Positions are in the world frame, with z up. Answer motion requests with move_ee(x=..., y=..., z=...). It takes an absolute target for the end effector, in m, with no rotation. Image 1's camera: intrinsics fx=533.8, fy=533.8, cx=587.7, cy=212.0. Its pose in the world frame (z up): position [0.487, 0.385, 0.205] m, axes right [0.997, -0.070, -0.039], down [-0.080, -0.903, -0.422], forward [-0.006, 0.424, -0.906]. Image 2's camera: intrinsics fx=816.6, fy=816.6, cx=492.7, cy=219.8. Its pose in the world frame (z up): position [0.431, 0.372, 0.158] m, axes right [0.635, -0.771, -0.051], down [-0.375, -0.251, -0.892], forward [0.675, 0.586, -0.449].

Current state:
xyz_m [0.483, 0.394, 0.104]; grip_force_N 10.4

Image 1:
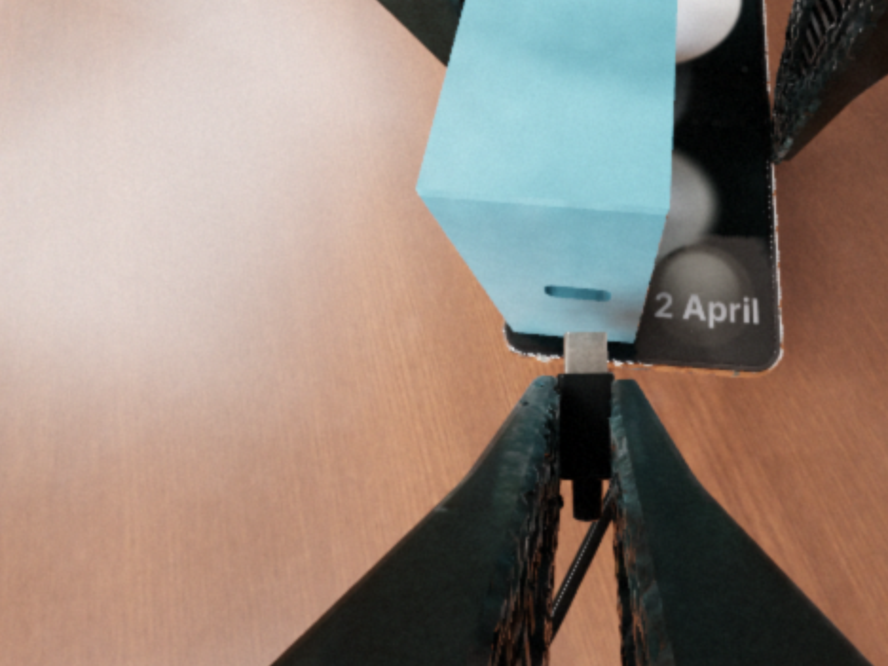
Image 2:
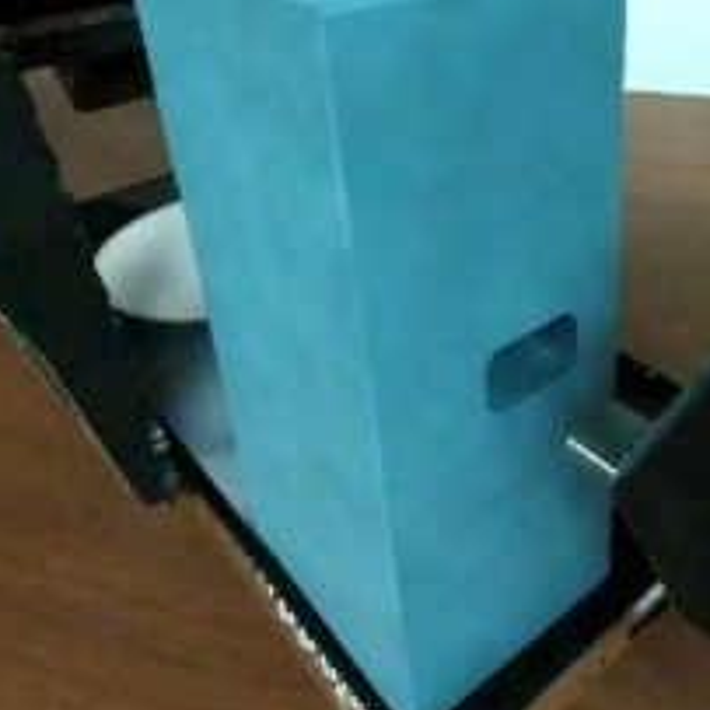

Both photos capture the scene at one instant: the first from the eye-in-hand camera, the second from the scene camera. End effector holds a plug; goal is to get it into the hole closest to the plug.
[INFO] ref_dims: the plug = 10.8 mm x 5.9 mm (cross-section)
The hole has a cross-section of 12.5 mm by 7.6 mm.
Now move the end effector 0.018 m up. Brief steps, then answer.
Now at [0.483, 0.394, 0.104]
Move by [0.000, 0.000, 0.018]
x: 0.483 + 0.000 = 0.483
y: 0.394 + 0.000 = 0.394
z: 0.104 + 0.018 = 0.122
=> move_ee(x=0.483, y=0.394, z=0.122)
